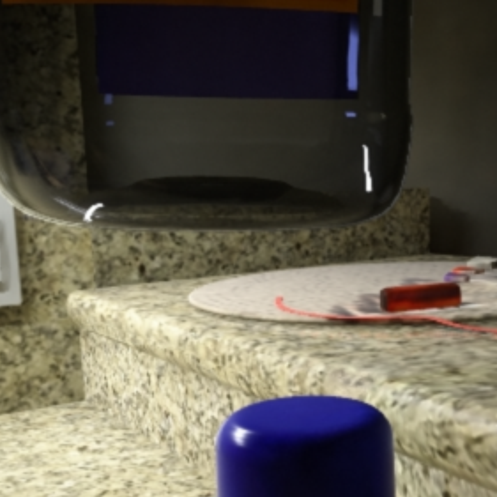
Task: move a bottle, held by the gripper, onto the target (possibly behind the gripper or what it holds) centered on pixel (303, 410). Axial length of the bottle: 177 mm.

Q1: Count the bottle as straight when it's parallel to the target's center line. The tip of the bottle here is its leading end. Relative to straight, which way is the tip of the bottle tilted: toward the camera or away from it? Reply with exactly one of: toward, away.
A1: away

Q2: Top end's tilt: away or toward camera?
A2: toward

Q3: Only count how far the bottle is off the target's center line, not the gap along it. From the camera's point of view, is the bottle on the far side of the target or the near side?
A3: The near side

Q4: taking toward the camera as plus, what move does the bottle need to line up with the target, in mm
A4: -5.7 mm

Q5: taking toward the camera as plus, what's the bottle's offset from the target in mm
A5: +5.7 mm

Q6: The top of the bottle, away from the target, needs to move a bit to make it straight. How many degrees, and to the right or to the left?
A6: 2° to the left

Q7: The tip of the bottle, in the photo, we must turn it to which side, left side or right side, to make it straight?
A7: right

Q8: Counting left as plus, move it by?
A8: -13.4 mm

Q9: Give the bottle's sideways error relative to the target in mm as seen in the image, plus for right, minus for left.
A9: -13.4 mm
